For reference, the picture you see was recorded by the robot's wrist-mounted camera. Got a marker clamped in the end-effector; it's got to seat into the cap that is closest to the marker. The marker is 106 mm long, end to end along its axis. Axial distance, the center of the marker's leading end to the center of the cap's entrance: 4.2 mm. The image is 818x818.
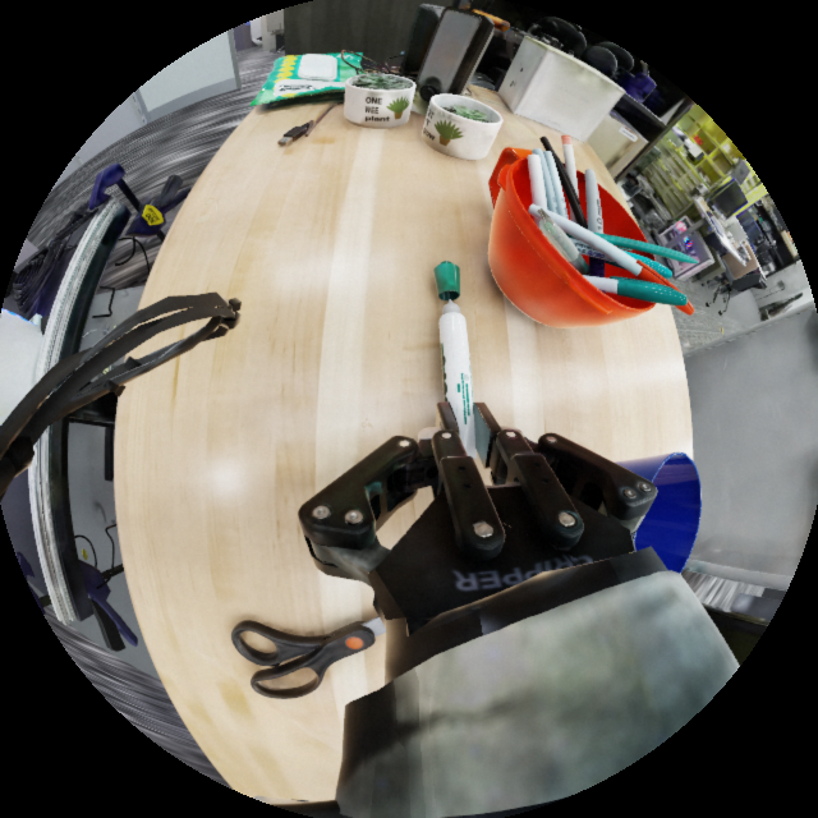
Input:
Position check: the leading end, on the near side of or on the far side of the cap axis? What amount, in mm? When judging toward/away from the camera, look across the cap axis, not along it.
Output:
Near side, 2.1 mm
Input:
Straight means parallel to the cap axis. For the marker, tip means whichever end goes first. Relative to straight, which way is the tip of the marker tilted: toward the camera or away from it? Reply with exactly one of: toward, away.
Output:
away
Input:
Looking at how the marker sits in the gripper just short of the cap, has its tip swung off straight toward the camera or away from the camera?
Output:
Its tip has swung 5° away from the camera.
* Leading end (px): (450, 299)
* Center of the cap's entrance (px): (449, 295)
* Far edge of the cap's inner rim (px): (449, 300)
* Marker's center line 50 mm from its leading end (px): (456, 367)
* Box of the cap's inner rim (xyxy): [439, 290, 459, 300]
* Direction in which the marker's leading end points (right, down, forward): [-0.02, -0.98, 0.22]
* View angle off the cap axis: 60 deg
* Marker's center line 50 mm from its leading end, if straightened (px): (456, 369)
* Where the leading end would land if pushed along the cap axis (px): (449, 294)
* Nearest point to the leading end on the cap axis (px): (449, 301)
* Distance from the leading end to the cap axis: 2.1 mm
